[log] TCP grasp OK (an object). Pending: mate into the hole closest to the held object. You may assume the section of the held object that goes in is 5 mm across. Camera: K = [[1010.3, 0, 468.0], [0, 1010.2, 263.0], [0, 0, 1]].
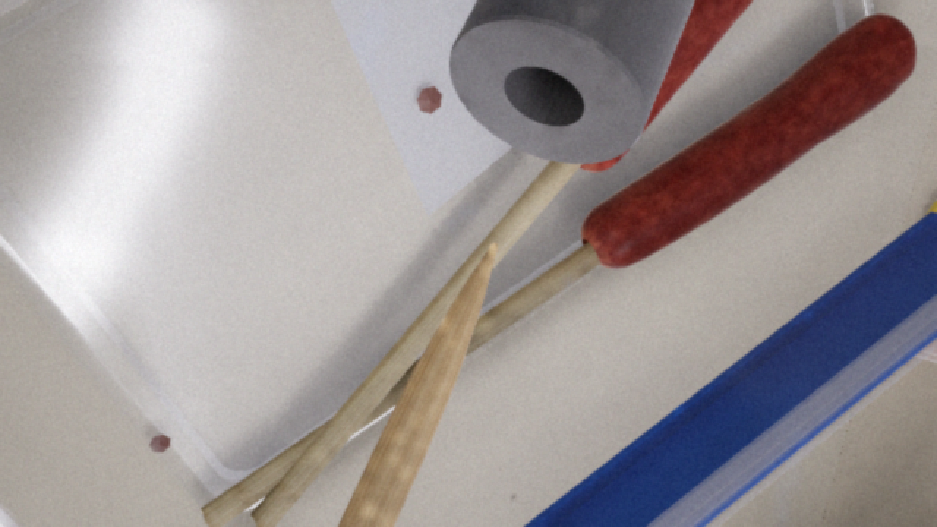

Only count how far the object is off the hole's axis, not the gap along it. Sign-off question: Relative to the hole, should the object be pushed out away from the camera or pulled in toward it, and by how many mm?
In toward the camera, 4.6 mm

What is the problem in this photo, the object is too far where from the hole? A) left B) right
B

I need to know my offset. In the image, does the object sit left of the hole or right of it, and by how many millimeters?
Right of it, 2.1 mm
